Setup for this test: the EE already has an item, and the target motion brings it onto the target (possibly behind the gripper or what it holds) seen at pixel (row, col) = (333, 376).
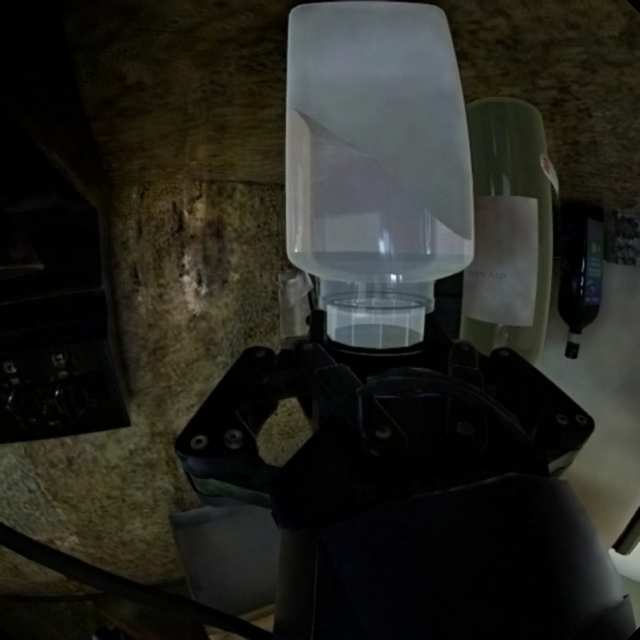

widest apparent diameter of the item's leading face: 109 px
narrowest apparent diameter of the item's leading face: 23 px

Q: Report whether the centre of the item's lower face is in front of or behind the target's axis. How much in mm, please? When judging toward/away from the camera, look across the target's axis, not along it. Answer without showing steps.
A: 0.4 mm behind

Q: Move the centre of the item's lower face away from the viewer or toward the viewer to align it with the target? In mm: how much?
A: 0.4 mm toward
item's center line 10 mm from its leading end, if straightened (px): (376, 360)
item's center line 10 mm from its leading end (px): (376, 361)
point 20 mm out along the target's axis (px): (374, 371)
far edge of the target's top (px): (376, 323)

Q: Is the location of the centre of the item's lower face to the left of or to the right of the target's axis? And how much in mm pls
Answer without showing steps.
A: 0.7 mm right
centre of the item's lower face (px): (377, 342)
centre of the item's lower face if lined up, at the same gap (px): (375, 342)
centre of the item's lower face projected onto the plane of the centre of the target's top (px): (377, 333)
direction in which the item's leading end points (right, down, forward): [0.00, -0.99, -0.14]

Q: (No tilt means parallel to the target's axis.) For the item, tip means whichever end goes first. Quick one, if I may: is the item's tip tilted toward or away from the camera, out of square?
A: Away

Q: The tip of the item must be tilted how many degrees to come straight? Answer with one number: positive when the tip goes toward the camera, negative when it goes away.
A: +5°
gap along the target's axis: 4.4 mm
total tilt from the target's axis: 5°
